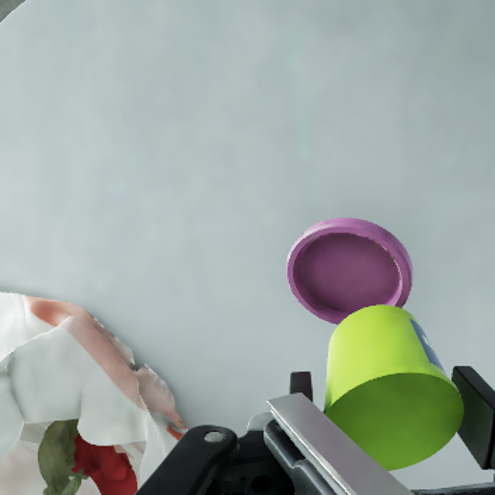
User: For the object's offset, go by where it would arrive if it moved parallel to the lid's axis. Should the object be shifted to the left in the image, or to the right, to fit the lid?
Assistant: It should be shifted to the left.
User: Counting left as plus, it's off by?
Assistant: -19.4 mm
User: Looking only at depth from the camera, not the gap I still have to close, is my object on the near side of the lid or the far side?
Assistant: It's on the far side.
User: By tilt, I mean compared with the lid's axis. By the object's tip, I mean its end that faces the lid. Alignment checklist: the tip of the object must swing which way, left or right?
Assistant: right
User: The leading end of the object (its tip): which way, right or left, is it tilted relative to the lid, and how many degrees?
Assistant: Left, 18°
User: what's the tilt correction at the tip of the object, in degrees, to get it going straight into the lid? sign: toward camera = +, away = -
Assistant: +12°
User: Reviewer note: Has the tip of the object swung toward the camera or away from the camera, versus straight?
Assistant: The tip has swung 12° away from the camera.
